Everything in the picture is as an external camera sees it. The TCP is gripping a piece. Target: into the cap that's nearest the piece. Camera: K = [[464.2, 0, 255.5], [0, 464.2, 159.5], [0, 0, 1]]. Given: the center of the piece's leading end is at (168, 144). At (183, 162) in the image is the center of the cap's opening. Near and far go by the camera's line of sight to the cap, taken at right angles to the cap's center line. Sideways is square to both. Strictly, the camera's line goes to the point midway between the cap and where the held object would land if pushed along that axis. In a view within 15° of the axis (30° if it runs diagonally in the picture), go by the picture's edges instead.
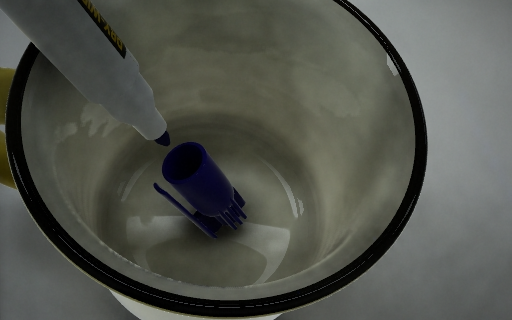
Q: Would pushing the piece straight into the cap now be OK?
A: No. Move the piece 2 mm away from the camera. Then slide it straight in.
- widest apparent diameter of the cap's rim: 42 px
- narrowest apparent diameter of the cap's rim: 30 px
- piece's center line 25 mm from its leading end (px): (119, 88)
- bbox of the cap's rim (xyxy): [164, 144, 202, 180]
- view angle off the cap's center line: 44°
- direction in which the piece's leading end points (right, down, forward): [0.33, 0.53, 0.78]
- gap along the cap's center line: 12 mm
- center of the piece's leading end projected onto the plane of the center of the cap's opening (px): (187, 165)
